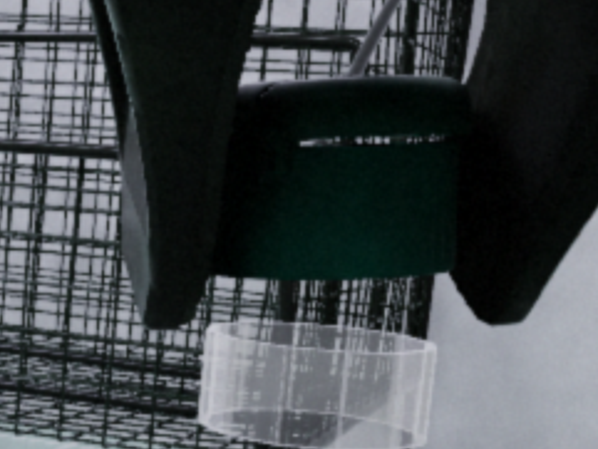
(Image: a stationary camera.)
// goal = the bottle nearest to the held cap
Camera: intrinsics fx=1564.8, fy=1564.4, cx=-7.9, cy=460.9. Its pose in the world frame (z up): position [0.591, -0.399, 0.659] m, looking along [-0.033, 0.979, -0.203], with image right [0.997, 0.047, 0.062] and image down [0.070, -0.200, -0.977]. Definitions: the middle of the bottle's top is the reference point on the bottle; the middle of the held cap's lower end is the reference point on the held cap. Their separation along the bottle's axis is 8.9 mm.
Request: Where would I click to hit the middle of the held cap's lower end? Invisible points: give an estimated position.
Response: [326, 270]
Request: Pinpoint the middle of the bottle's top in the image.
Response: [319, 335]
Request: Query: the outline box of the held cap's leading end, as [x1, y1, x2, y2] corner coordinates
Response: [203, 261, 454, 280]
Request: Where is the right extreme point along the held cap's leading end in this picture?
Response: [454, 269]
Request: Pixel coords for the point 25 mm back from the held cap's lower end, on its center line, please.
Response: [328, 80]
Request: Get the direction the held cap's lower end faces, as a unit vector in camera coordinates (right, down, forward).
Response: [0.03, 0.98, 0.19]
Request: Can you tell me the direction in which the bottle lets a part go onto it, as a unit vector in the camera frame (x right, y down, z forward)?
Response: [-0.06, 0.98, 0.20]
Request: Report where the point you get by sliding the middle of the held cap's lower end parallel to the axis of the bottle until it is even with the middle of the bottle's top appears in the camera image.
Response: [319, 336]
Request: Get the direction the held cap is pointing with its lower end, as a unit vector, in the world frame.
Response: [0.09, -0.01, -1.00]
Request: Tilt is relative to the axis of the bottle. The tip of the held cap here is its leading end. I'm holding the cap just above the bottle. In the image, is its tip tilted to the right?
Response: Yes
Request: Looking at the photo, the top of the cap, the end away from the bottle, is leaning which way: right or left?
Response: left
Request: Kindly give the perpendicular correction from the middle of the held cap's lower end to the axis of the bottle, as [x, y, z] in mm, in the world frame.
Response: [0.0, 0.1, 0.0]
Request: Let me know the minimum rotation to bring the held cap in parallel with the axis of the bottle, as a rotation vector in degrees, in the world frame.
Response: [0, 5, 0]
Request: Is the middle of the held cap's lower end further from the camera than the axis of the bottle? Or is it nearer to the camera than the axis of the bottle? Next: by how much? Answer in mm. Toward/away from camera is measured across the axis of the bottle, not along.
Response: Can't tell exactly from this view: probably between 8.0 mm nearer and 6.0 mm further. I'd look again from closer, or from another side.
